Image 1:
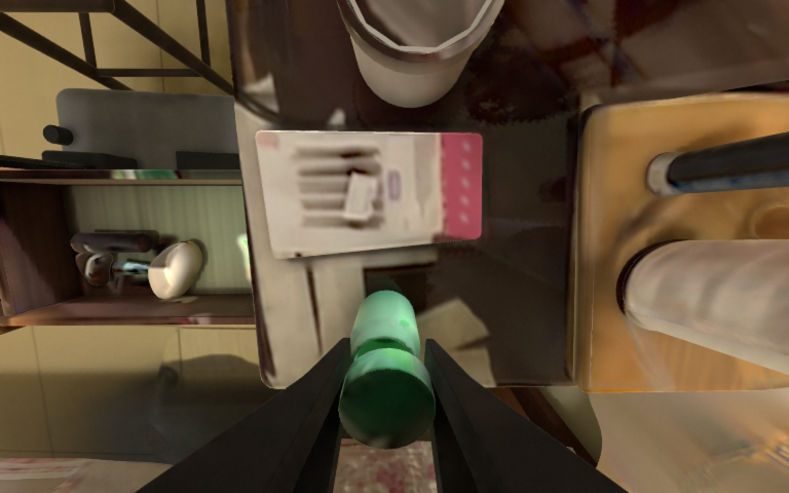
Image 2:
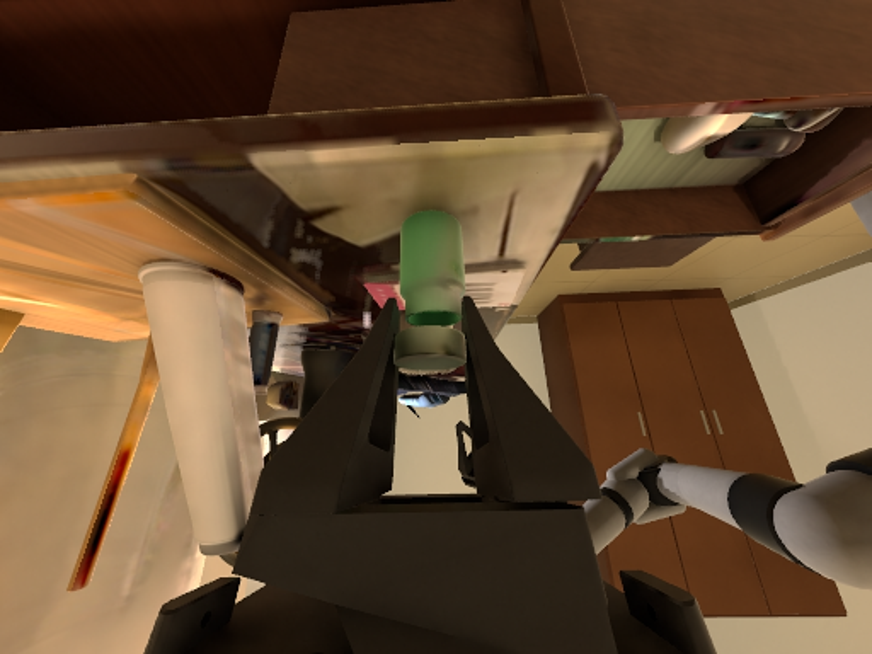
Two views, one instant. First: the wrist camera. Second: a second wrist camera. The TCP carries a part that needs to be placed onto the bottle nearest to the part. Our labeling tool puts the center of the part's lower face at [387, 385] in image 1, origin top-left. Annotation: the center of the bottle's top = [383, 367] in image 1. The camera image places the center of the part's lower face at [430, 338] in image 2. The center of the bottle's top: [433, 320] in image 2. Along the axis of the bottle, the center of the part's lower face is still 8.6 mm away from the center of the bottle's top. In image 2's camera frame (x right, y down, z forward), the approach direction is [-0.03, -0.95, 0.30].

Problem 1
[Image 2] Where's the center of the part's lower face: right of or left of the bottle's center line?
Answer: left
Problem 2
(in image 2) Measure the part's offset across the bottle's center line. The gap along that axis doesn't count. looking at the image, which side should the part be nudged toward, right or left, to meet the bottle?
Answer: right
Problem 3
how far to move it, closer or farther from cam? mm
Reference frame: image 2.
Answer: farther, 1.5 mm
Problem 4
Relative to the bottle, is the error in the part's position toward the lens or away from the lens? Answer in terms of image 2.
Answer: Toward the lens
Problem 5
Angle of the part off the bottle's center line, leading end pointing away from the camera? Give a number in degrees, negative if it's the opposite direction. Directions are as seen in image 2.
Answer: 4.5
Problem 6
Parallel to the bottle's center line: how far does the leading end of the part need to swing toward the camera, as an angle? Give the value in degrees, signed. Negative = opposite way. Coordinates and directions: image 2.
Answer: 4.5
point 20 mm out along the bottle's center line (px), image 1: [381, 405]
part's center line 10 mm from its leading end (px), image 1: [387, 409]
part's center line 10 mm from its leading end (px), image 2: [430, 361]
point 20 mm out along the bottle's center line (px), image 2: [434, 365]
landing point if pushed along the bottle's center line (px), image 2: [429, 319]
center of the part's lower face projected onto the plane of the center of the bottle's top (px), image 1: [387, 370]
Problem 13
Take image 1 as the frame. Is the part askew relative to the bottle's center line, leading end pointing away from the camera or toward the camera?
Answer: toward
